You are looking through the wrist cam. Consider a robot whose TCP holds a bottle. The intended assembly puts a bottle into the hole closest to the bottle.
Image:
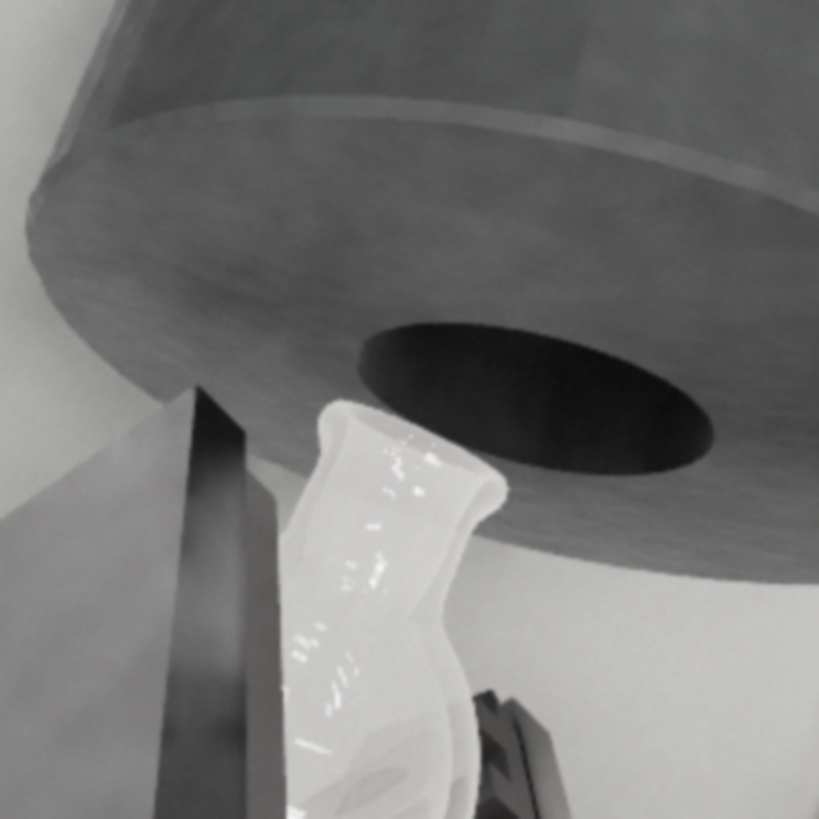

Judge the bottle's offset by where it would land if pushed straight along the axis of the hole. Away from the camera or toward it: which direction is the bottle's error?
Toward the camera.

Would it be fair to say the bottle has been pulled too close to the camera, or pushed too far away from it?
pulled

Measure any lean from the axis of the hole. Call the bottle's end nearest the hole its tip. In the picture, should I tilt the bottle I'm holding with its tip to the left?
Yes

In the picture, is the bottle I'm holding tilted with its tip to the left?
No

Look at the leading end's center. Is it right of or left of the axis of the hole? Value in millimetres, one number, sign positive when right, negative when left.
-5.2

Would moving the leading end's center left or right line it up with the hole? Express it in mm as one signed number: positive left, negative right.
-5.2

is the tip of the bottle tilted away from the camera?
no
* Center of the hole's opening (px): [529, 405]
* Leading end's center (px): [420, 438]
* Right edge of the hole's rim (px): [712, 451]
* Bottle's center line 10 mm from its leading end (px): [335, 630]
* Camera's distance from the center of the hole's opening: 8.2 cm
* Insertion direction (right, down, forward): [0.25, -0.85, 0.47]
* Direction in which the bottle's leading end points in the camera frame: [0.41, -0.87, 0.27]
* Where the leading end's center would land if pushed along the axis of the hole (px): [445, 336]
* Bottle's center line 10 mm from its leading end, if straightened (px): [369, 639]
